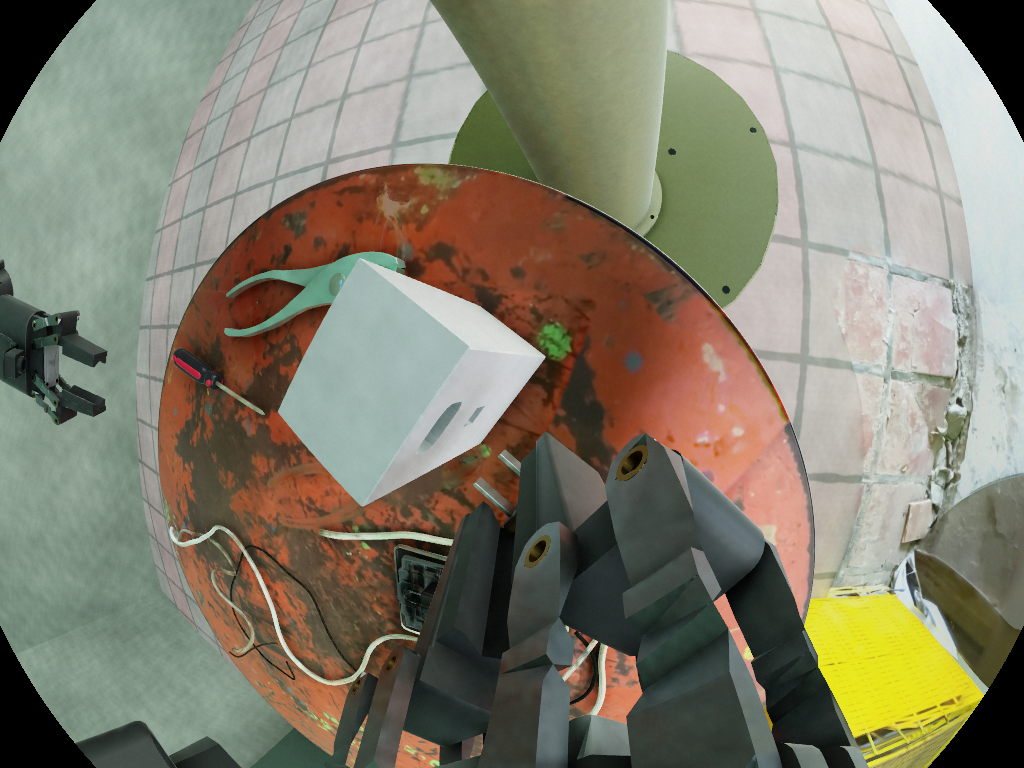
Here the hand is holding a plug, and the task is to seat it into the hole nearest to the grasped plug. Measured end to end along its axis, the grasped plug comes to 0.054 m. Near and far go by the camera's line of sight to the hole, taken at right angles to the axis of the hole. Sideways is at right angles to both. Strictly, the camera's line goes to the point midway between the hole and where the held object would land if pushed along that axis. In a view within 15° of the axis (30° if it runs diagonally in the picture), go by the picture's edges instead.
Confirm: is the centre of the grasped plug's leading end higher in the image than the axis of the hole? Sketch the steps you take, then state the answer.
Leading end at x=488, y=467, hole at x=438, y=428
Gap along the axis ≈ 21.3 mm
Pushed straight in, it lands at x=440, y=424
Its miss has a component of 3.4 px toward the top of the picture
Scale that way ≈ 2.98 px/mm
Offset = 3.4 / 2.98 = 1.1 mm
Answer: yes

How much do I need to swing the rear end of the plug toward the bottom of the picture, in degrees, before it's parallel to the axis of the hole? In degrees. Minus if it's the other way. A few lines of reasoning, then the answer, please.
Leading end at x=488, y=467
10 mm back along its center line: x=511, y=487
If it were straight, that would be at x=512, y=487
The difference has a component of 0.8 px toward the bottom of the picture
At about 3.1 px/mm, that's 0.8 / 3.1 = 0.3 mm
Its rear end leans asin(0.3 / 10) = 2° that way, so its leading end points toward the top of the picture
Answer: -2

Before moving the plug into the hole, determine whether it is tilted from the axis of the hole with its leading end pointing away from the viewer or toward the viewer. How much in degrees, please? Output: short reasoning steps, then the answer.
If it were straight, the plug would be seen about 85° from end-on
It's seen about 89° from end-on
Its rear end leans 89 - 85 = 4° away from the viewer, so its leading end points toward the viewer
Answer: toward, 4°

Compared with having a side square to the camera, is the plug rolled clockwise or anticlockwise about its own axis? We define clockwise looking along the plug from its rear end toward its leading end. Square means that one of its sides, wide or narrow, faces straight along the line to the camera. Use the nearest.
anticlockwise

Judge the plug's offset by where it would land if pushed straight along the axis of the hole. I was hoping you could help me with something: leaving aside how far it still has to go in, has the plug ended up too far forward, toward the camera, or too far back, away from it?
forward

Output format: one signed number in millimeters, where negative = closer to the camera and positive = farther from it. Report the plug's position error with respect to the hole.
-2.1
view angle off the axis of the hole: 76°
